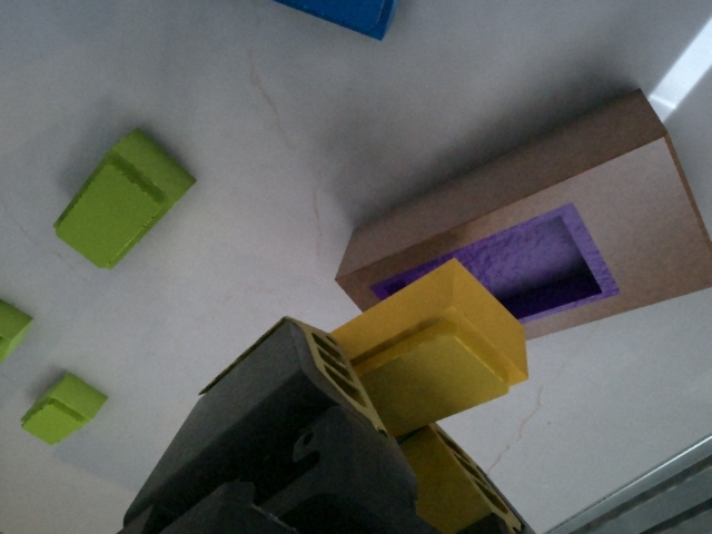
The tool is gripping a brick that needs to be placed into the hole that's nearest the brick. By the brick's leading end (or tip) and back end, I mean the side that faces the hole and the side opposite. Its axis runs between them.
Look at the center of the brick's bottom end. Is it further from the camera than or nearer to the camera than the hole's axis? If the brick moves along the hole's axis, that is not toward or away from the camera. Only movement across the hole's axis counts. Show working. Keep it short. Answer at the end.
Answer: Leading end at (405, 338), hole at (487, 289)
Gap along the axis ≈ 34.1 mm
Pushed straight in, it lands at (418, 270)
Its miss has a component of 12.4 px nearer to the camera
Scale that way ≈ 2.12 px/mm
Offset = 12.4 / 2.12 = 5.8 mm
=> Nearer
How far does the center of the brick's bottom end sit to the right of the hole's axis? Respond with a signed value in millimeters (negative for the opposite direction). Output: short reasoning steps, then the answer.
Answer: Leading end at (405, 338), hole at (487, 289)
Gap along the axis ≈ 34.1 mm
Pushed straight in, it lands at (418, 270)
Its miss has a component of 70.6 px to the left
Scale that way ≈ 2.81 px/mm
Offset = 70.6 / 2.81 = 25.1 mm
=> -25.1
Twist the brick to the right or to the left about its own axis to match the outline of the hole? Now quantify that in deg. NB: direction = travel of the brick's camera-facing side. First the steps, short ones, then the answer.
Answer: Across its leading end, its midline runs from (370, 307) to (438, 367)
Matched to the hole, that would run from (377, 304) to (432, 369)
So it's rolled about 9° to the left
=> 9° right
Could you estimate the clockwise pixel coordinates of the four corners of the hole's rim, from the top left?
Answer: (383, 286), (560, 214), (603, 292), (431, 346)
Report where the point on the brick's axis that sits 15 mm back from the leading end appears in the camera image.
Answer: (399, 376)
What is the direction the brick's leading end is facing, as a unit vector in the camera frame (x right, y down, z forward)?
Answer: [0.19, -0.62, 0.76]
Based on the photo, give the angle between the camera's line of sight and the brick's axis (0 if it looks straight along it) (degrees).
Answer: 47
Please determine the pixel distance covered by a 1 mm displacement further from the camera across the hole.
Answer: 2.1
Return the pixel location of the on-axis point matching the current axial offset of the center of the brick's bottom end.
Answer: (486, 361)
